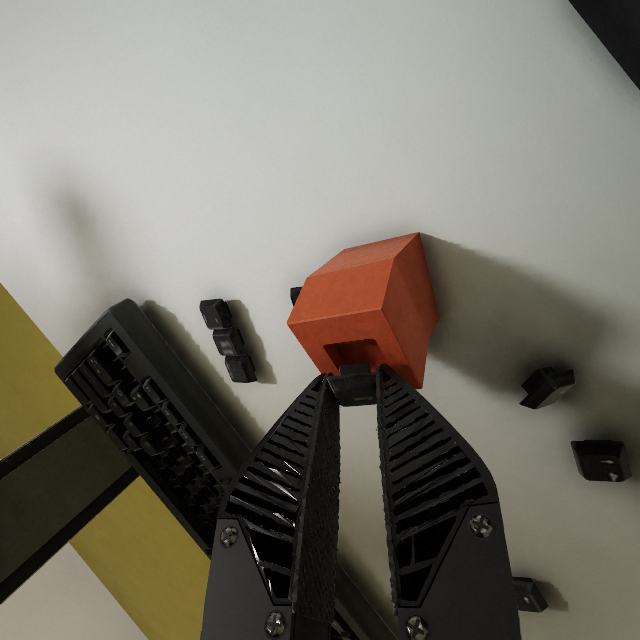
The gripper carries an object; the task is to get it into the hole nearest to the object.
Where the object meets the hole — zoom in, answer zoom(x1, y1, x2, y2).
zoom(280, 310, 410, 440)
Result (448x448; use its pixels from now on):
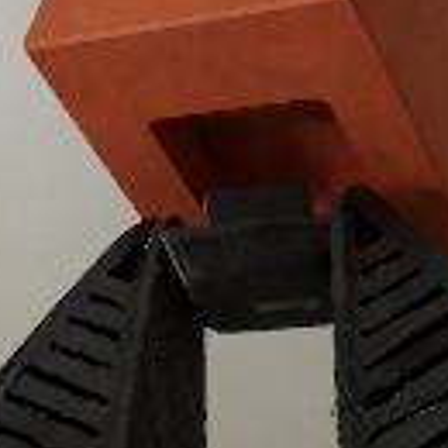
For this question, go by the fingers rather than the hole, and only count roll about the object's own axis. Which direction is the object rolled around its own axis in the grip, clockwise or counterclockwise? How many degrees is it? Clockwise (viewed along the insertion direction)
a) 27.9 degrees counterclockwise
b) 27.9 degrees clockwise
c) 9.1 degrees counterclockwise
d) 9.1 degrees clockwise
d
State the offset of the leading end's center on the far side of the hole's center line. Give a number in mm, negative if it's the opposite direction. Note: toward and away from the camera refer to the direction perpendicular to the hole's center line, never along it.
0
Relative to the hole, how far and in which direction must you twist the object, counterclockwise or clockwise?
Twist it 16.7° counterclockwise.
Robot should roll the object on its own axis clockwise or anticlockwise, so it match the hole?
anticlockwise
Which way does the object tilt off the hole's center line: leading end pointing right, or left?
Left
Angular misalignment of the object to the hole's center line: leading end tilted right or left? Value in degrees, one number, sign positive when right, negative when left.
-16.5
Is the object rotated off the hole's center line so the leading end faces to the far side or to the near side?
Near side
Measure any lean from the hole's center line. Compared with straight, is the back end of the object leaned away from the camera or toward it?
Away from the camera
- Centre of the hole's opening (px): [271, 175]
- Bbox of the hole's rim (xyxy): [143, 96, 397, 243]
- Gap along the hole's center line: 4 mm
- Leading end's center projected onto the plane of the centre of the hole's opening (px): [270, 177]
